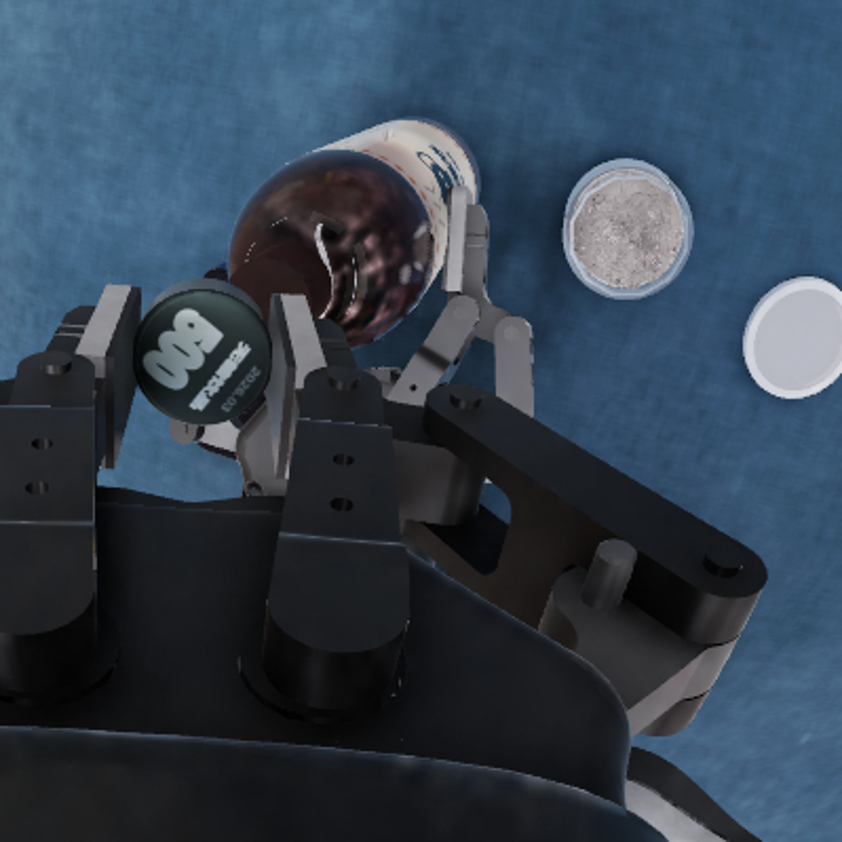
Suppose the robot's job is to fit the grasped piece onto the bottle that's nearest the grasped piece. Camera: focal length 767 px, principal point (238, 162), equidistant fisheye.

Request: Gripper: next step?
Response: Swing the grasped piece's back end 25.8° left and 8.5° toward the bottom of the picture, pivoting on its leading end. Move the grasped piece 0.5 mm left and 2.8 mm toward the bottom of the picture. Then push it straight on.
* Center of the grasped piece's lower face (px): (203, 341)
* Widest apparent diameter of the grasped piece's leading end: 130 px
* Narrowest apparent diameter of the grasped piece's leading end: 125 px
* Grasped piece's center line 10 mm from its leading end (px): (202, 353)
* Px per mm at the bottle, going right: 3.6
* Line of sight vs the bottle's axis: 28.9°
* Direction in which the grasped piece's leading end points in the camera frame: [-0.03, 0.00, 1.00]
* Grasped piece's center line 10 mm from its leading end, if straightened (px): (181, 358)
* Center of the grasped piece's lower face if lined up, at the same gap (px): (201, 353)
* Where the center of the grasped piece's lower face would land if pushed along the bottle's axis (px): (270, 292)
